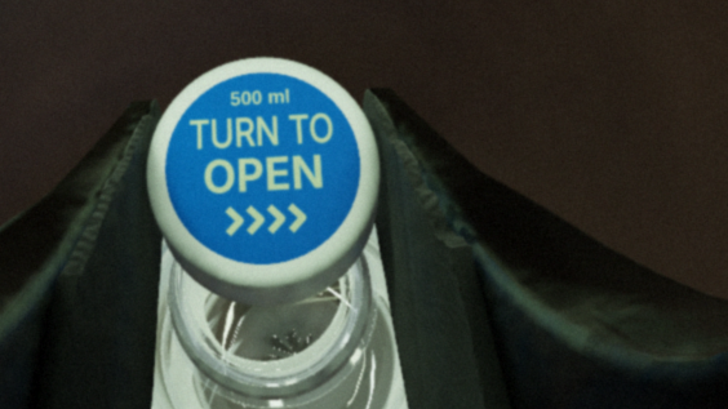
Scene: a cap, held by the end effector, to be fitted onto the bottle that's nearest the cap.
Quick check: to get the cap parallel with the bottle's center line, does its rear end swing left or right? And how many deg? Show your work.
Leading end at (266, 191)
10 mm back along its center line: (263, 174)
If it were straight, that would be at (262, 174)
The difference has a component of 1.6 px right
At about 7.6 px/mm, that's 1.6 / 7.6 = 0.2 mm
Its rear end leans asin(0.2 / 10) = 1° that way, so its leading end points left
So: 1 degree left
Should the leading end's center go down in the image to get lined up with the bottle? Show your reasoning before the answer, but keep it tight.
Leading end at (266, 191), bottle at (264, 276)
Gap along the axis ≈ 1.3 mm
Pushed straight on, it lands at (267, 193)
Its miss has a component of 82.9 px up in the image
Scale that way ≈ 7.27 px/mm
Offset = 82.9 / 7.27 = 11.4 mm
So: Yes
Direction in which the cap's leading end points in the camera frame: [0.04, 0.42, 0.91]
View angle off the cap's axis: 13 degrees
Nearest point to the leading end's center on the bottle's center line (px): (263, 275)
